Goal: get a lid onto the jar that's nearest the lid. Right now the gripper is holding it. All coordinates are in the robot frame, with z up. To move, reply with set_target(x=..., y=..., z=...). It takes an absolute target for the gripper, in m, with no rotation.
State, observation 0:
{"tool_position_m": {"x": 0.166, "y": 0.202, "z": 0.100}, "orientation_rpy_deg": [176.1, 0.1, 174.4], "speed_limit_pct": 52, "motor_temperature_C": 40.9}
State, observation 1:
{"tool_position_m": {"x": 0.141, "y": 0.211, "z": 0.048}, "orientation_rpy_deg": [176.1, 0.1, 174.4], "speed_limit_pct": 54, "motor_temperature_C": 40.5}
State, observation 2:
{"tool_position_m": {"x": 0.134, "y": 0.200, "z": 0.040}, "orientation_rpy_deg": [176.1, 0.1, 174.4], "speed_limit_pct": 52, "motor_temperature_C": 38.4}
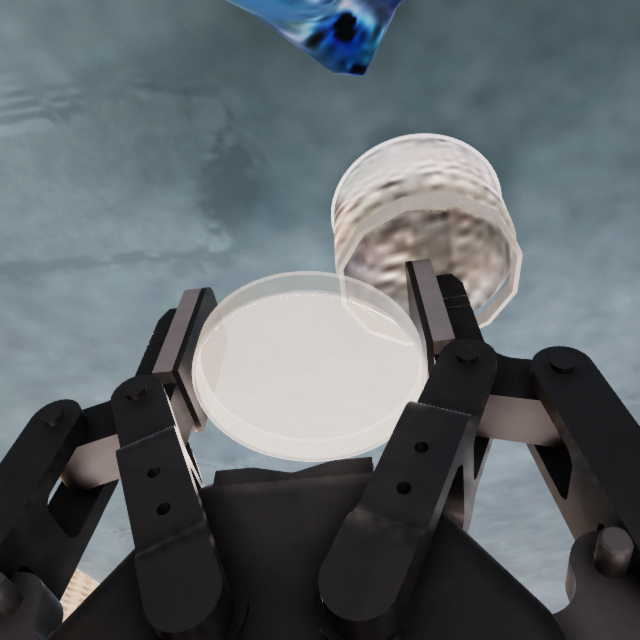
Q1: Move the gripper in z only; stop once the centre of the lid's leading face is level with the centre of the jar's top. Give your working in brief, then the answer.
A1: Now at {"x": 0.134, "y": 0.200, "z": 0.040}
Move by {"x": 0.000, "y": 0.000, "z": -0.027}
x: 0.134 + 0.000 = 0.134
y: 0.200 + 0.000 = 0.200
z: 0.040 - 0.027 = 0.013
Final answer: set_target(x=0.134, y=0.200, z=0.013)

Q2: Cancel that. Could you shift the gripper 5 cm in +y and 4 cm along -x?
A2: set_target(x=0.094, y=0.250, z=0.040)

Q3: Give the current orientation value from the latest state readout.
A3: [176.1, 0.1, 174.4]
